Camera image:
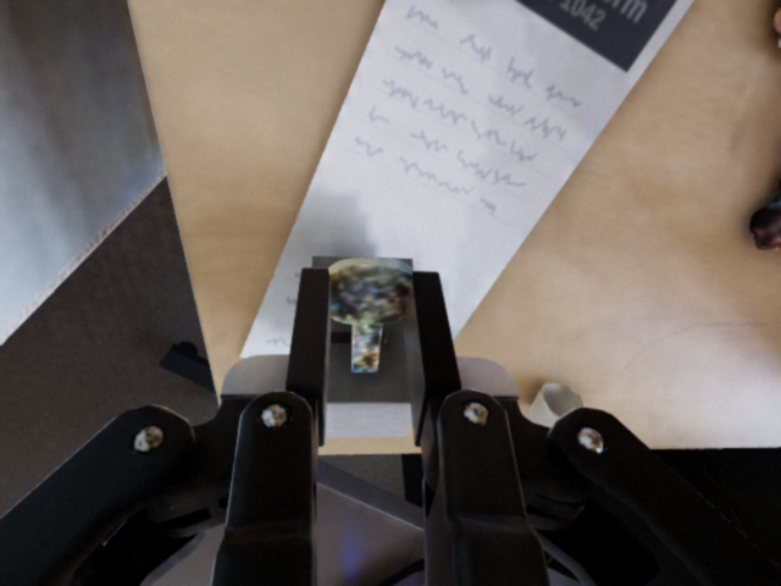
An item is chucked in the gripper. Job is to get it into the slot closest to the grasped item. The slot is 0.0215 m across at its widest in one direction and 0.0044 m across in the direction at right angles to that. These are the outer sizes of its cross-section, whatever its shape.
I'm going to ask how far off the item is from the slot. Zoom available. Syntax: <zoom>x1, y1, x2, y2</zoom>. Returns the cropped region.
<zoom>250, 220, 470, 440</zoom>
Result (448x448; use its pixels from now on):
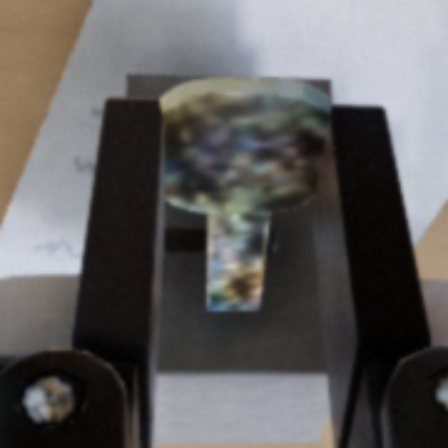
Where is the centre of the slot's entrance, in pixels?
[213, 240]
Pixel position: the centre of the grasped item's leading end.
[232, 302]
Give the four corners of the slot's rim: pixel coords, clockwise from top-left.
[150, 227], [277, 229], [277, 253], [148, 251]
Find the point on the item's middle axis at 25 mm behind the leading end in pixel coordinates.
[239, 218]
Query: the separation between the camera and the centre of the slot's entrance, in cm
16.1 cm
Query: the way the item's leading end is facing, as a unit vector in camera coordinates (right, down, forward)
[-0.08, 0.60, 0.80]
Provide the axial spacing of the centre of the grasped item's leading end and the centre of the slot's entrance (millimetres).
1.2
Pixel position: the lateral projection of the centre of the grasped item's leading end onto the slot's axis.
[213, 237]
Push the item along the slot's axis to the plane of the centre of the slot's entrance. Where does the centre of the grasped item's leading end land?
[232, 305]
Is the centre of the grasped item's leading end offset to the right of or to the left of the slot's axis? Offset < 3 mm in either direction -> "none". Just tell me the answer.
right
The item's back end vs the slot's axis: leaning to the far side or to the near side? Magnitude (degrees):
6.8 degrees to the far side
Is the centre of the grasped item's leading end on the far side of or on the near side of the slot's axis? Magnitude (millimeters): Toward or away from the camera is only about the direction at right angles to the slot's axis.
11.3 mm to the near side
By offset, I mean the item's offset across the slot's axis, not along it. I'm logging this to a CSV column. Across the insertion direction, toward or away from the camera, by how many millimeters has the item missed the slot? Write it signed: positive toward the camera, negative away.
11.3
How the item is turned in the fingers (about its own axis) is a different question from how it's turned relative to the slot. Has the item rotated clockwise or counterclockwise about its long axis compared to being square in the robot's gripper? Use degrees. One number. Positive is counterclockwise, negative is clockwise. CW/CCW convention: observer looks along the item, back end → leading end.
+1.8
